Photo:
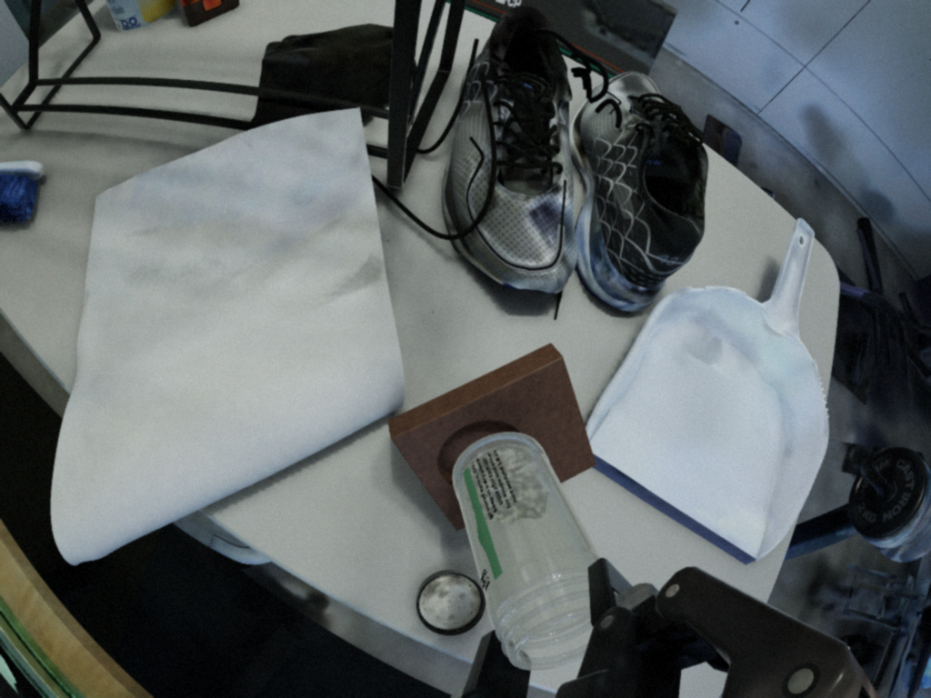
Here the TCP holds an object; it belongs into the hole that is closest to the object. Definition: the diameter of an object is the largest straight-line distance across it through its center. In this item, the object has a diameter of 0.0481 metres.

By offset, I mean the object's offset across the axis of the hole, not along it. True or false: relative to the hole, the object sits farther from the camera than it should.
False

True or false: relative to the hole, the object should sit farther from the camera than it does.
True

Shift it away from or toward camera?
Away

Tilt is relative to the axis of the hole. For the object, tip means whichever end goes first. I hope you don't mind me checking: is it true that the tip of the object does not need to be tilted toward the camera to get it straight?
No

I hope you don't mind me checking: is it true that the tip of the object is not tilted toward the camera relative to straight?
Yes

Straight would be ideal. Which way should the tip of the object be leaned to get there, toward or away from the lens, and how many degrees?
Toward the lens, 2°

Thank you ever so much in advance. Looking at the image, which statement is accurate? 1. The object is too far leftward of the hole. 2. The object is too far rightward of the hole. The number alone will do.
2
